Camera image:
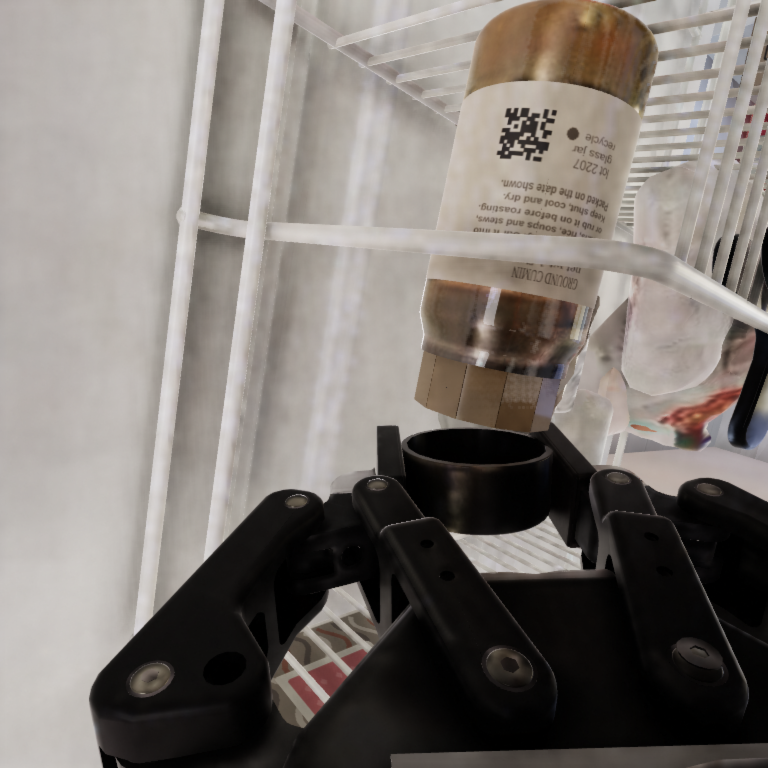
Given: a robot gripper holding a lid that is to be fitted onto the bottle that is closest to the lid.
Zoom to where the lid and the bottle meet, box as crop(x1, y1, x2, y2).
crop(380, 340, 600, 560)
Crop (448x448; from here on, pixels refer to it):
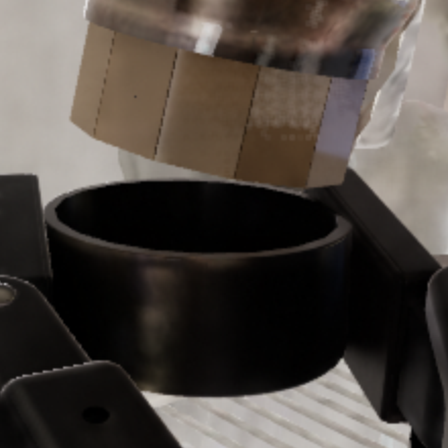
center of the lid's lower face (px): (193, 212)
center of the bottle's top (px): (204, 146)
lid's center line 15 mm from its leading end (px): (191, 311)
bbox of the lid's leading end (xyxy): [42, 177, 351, 258]
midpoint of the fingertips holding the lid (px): (164, 221)
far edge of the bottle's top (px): (209, 126)
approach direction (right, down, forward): [0.18, -0.97, -0.16]
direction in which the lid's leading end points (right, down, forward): [-0.01, -0.99, -0.15]
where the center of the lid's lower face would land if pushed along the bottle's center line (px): (208, 144)

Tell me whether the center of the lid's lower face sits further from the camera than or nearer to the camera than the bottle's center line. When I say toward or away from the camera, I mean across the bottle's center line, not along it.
further

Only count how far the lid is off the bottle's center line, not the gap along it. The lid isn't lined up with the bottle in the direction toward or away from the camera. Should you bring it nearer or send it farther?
Nearer

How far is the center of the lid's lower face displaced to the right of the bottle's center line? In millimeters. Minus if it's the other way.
0.4

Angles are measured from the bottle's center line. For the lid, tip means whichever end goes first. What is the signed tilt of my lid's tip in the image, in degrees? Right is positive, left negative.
-11°

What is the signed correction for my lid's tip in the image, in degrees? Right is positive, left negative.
11°
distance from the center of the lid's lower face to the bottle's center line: 2.7 mm
